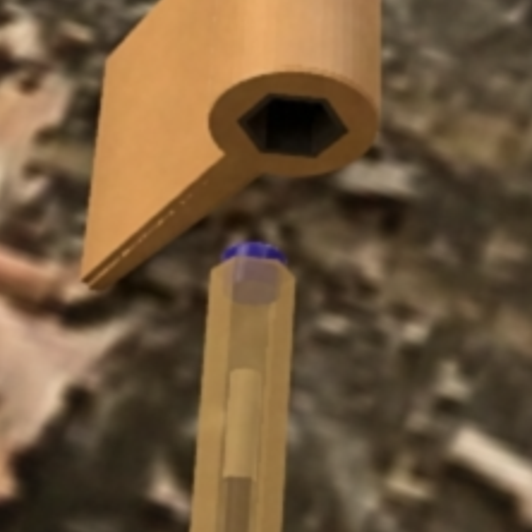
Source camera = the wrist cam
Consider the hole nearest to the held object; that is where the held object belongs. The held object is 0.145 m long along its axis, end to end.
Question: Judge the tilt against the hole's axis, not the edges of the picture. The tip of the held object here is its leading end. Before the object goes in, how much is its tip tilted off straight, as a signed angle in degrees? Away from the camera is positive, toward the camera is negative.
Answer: -7°
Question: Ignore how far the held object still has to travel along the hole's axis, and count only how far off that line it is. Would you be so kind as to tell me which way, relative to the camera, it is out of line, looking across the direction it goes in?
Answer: Toward the camera
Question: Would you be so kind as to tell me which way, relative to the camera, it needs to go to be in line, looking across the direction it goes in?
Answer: Away from the camera
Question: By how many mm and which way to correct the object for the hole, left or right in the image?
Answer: 3.1 mm right
